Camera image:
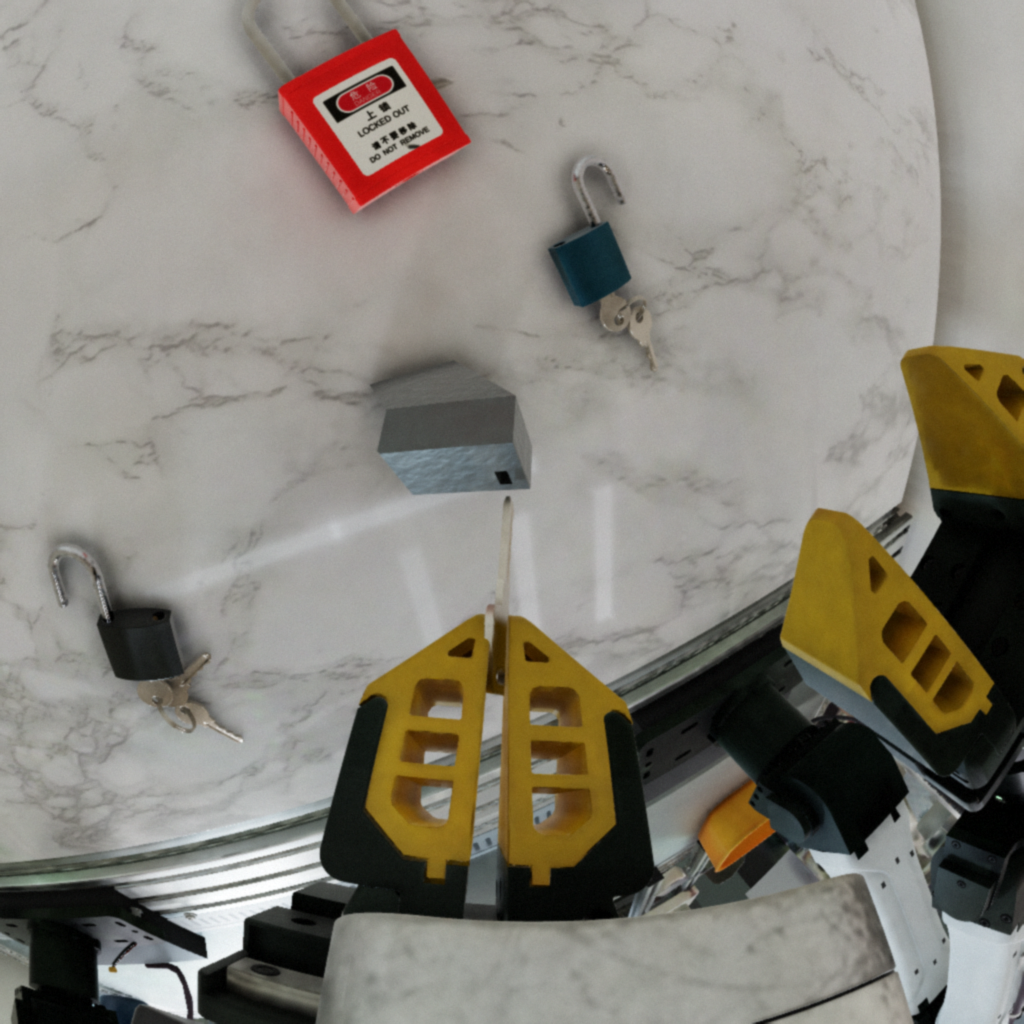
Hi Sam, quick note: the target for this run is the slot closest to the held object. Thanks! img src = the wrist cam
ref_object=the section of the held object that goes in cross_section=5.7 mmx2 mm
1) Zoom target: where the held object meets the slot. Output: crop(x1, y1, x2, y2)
crop(430, 470, 590, 630)
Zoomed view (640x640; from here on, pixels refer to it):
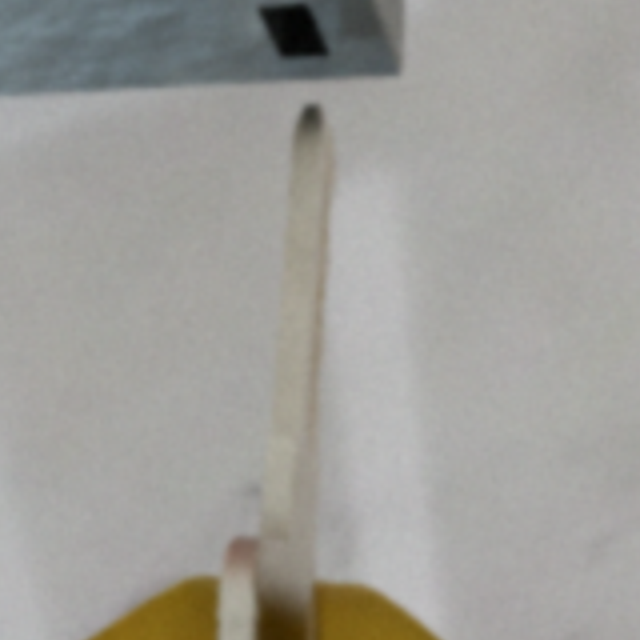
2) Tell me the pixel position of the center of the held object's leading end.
(316, 114)
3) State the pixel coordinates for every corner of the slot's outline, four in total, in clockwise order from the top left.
(255, 6), (307, 3), (330, 55), (280, 58)
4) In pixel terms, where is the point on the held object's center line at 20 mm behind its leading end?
(297, 397)
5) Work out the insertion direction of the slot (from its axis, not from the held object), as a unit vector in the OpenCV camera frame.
[0.05, -0.90, 0.42]
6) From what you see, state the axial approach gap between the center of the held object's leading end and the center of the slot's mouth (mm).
5.0
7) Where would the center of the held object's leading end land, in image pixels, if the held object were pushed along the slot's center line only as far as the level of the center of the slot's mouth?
(320, 50)
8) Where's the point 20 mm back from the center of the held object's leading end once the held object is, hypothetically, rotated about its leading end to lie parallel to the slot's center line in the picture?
(299, 393)
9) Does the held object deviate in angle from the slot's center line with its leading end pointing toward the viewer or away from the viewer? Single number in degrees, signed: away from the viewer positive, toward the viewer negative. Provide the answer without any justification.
-2.9
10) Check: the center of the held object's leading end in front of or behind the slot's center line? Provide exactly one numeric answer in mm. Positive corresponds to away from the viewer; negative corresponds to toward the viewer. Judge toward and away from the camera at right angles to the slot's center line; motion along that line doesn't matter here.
2.5
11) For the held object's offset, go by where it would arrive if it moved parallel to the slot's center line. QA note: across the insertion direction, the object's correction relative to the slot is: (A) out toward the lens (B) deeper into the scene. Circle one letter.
A
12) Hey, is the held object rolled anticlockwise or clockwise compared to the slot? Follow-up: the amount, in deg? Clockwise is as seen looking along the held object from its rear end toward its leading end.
0.7° clockwise
